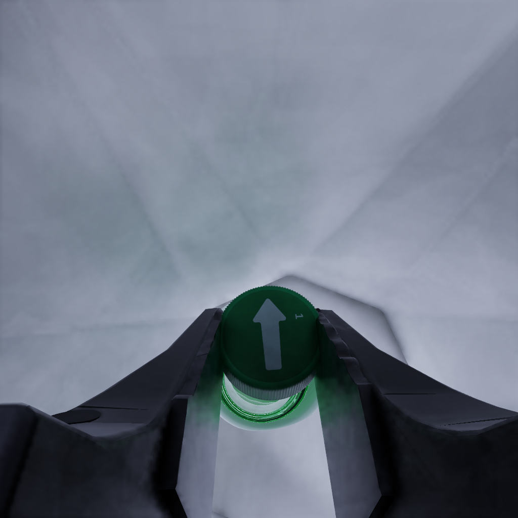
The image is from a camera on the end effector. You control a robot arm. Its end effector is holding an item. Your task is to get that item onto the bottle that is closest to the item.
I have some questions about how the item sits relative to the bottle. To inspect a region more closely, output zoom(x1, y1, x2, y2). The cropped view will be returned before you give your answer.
zoom(170, 210, 400, 440)
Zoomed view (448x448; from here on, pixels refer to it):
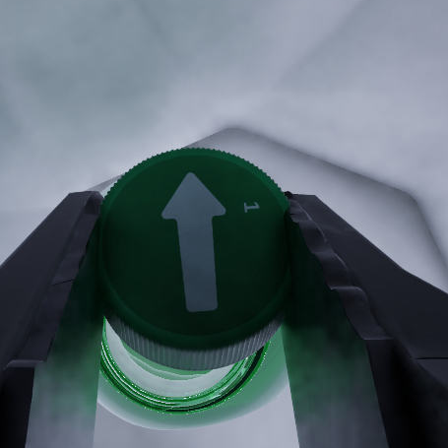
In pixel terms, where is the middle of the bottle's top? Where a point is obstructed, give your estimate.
[175, 325]
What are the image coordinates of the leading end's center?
[194, 269]
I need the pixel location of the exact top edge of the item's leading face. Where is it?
[193, 176]
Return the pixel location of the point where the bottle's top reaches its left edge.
[95, 325]
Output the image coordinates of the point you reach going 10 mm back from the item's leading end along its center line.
[195, 247]
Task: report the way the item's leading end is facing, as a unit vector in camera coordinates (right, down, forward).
[0.00, 0.47, 0.88]
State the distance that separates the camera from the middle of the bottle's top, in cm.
15.5 cm
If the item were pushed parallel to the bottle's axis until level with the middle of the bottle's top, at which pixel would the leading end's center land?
[195, 267]
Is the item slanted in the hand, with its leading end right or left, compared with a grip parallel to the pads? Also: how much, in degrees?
0.6° left
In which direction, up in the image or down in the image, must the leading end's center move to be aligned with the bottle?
down
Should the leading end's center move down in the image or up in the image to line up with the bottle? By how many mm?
9.0 mm down
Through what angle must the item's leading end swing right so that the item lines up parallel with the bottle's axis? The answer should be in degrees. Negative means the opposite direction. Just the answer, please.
1.8
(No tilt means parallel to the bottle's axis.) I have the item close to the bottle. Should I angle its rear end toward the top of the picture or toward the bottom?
Bottom
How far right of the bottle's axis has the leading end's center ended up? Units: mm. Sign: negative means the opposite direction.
3.2
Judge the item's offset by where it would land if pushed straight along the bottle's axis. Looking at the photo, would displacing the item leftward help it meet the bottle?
Yes
